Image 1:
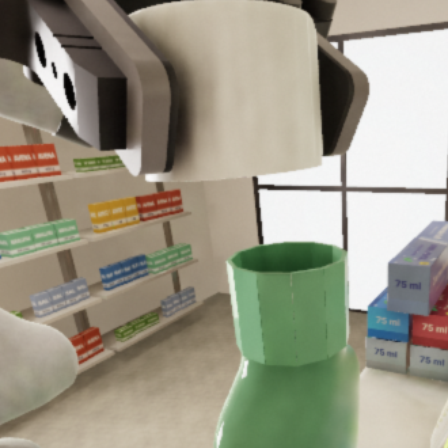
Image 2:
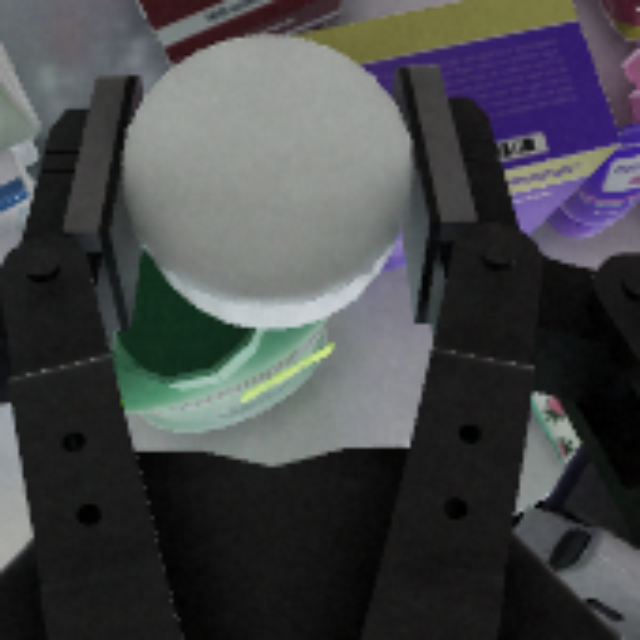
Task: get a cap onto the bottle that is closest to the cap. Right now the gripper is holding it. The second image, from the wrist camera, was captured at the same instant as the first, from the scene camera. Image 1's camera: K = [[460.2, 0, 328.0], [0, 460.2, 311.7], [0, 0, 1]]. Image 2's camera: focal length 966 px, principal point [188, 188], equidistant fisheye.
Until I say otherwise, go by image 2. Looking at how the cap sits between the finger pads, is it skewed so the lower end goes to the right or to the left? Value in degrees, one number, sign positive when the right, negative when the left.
-1
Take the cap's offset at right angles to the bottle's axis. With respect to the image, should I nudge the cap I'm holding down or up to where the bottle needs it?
down
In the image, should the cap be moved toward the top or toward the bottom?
Bottom
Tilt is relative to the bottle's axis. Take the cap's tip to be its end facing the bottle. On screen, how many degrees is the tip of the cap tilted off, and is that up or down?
2°, up
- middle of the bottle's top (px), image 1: [287, 255]
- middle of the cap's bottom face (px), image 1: [237, 172]
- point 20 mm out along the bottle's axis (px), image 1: [282, 190]
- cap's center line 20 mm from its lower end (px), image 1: [225, 82]
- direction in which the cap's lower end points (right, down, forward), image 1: [0.06, 0.93, 0.36]
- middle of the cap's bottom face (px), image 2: [270, 211]
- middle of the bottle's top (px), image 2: [172, 292]
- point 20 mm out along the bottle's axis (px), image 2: [160, 276]
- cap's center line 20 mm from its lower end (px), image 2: [270, 186]
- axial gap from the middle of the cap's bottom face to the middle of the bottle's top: 27.4 mm
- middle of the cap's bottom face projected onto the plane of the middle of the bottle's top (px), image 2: [272, 241]
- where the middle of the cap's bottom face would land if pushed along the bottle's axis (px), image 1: [248, 277]
